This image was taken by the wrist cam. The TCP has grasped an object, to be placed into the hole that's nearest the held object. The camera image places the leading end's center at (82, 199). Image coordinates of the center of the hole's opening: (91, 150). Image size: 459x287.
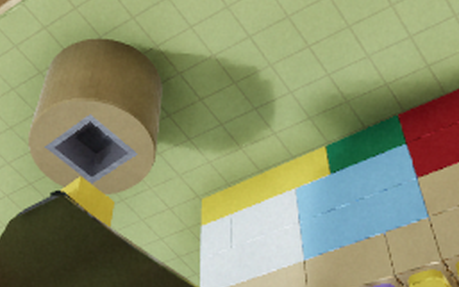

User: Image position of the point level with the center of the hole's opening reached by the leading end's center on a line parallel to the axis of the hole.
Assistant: (95, 132)
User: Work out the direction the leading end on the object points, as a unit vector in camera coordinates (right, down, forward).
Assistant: [0.16, -0.65, 0.74]
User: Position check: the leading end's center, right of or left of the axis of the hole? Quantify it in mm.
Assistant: 0 mm
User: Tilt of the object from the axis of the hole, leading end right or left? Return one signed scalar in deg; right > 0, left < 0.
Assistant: 0
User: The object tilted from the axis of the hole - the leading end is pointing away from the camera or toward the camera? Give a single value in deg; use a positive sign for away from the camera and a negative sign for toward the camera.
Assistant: 0
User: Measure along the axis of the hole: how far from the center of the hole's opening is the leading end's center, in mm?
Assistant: 18 mm
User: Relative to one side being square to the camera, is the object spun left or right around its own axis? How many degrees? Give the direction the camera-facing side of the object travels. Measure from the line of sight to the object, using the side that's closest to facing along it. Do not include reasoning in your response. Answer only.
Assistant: right, 34°
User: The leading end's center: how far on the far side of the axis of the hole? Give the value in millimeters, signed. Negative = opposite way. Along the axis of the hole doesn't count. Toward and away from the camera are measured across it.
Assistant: -5
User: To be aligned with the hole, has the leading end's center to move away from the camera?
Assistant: yes
